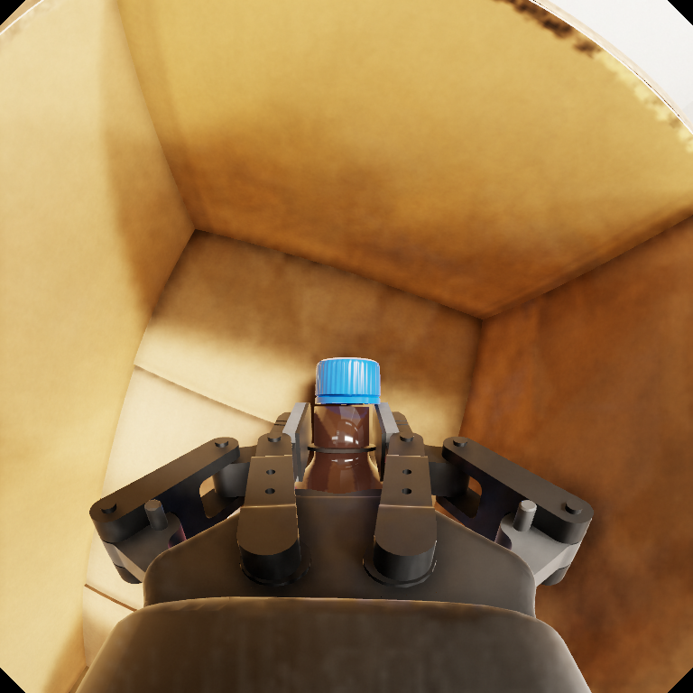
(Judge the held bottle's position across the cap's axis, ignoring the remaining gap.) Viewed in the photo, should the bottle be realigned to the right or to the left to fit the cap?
Right
